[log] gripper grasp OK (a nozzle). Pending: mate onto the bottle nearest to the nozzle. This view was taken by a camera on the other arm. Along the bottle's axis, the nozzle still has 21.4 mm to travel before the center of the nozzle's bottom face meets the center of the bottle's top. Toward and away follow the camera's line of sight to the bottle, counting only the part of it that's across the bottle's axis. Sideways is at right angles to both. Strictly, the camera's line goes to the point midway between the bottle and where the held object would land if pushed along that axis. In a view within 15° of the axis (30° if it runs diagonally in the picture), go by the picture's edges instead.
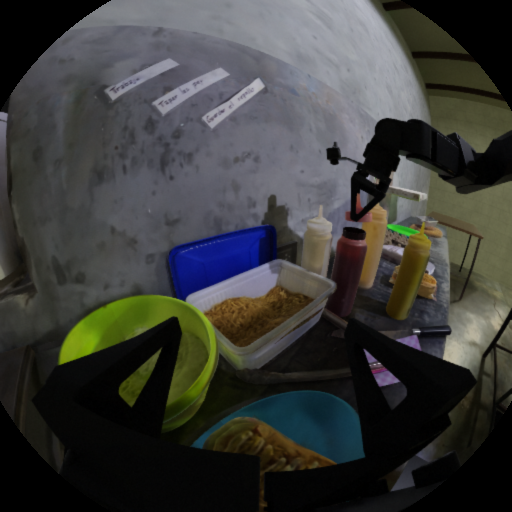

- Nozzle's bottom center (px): (358, 220)
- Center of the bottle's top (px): (354, 230)
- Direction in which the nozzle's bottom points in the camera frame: [0.08, 0.95, 0.31]
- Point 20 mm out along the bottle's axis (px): (355, 220)
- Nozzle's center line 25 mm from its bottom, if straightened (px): (360, 208)
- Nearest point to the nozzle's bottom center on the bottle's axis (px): (355, 219)

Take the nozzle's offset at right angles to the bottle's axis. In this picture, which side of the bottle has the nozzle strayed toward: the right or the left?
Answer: It has strayed toward the right.

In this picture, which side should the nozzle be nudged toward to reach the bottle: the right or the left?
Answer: It should be nudged toward the left.

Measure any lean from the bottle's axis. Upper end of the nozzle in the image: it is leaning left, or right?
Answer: left

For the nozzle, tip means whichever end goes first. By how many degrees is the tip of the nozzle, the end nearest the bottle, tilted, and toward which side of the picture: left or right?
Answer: 6° to the right
